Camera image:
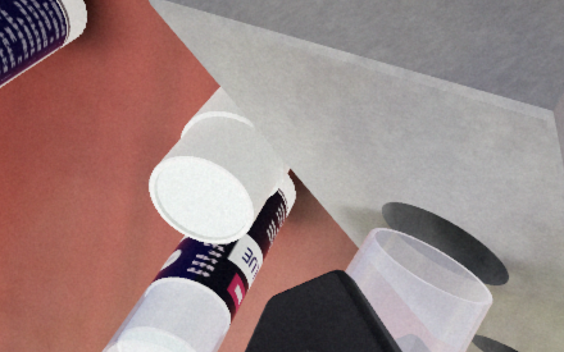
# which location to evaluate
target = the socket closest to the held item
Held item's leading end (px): [431, 268]
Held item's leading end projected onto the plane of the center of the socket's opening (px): [443, 248]
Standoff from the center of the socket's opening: 4.3 mm
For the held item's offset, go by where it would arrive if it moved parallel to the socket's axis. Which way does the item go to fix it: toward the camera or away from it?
Toward the camera, 1.6 mm.
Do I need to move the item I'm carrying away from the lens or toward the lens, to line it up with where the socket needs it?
I need to move it toward the lens.
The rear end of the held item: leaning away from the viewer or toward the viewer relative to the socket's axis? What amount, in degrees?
0.4 degrees away
